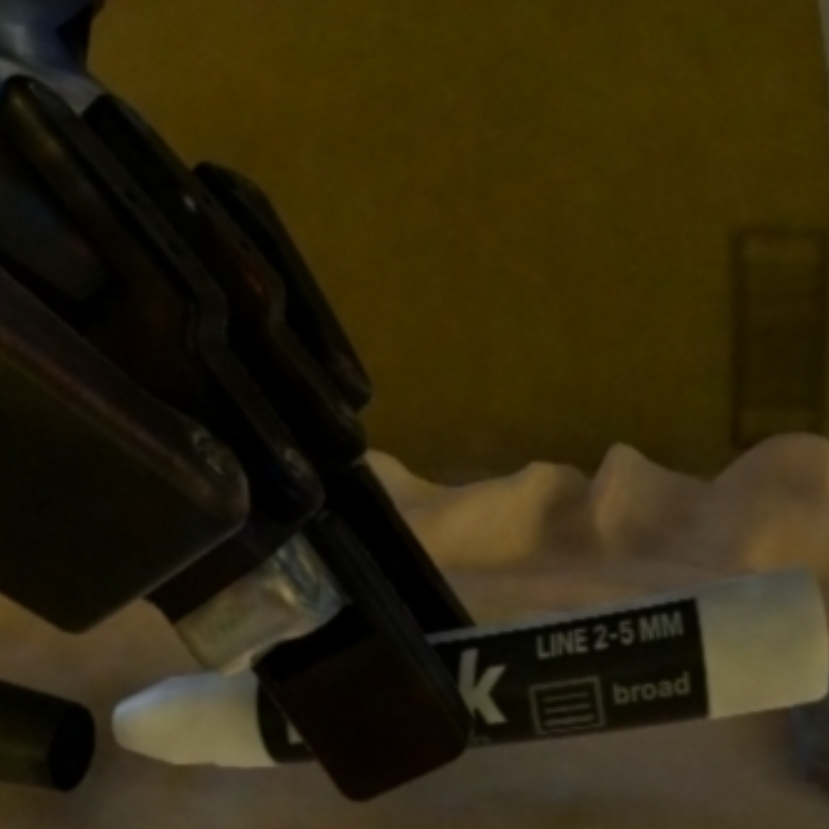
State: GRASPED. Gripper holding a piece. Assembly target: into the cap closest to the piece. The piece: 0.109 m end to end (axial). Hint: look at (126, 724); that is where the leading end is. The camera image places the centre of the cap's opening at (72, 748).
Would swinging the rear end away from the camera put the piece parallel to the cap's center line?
Yes
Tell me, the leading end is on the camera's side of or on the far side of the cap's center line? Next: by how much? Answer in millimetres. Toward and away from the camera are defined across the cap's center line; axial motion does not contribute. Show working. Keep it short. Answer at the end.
Leading end at (126, 724), cap at (72, 748)
Gap along the axis ≈ 6.6 mm
Pushed straight in, it lands at (92, 718)
Its miss has a component of 13.9 px away from the camera
Scale that way ≈ 2.9 px/mm
Offset = 13.9 / 2.9 = 4.8 mm
Answer: Far side, 4.8 mm
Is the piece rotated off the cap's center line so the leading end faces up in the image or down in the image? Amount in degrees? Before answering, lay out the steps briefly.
Leading end at (126, 724)
50 mm back along its center line: (412, 696)
If it were straight, that would be at (417, 773)
The difference has a component of 73.3 px up in the image
At about 6.77 px/mm, that's 73.3 / 6.77 = 10.8 mm
Its rear end leans asin(10.8 / 50) = 12° that way, so its leading end points down in the image
Answer: Down, 12°
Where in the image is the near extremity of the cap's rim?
(49, 744)
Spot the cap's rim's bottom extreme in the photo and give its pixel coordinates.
(63, 790)
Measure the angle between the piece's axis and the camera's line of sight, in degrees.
57°
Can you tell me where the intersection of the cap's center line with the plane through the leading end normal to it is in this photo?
(105, 756)
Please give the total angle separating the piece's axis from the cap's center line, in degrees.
15°
